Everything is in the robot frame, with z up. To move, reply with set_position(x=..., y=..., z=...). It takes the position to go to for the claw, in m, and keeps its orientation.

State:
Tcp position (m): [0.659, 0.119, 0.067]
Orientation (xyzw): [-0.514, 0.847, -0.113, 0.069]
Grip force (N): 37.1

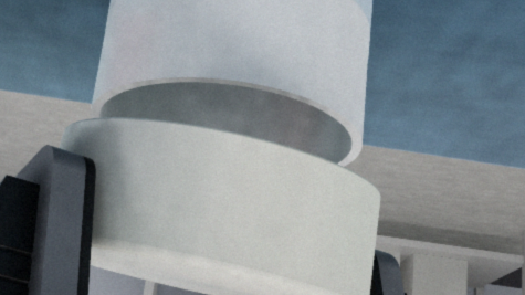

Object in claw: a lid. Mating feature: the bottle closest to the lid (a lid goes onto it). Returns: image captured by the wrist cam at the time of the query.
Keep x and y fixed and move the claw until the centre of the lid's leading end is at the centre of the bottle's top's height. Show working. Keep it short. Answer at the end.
Now at [0.659, 0.119, 0.067]
Move by [0.000, 0.000, -0.009]
x: 0.659 + 0.000 = 0.659
y: 0.119 + 0.000 = 0.119
z: 0.067 - 0.009 = 0.058
Final answer: set_position(x=0.659, y=0.119, z=0.058)
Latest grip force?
37.1 N
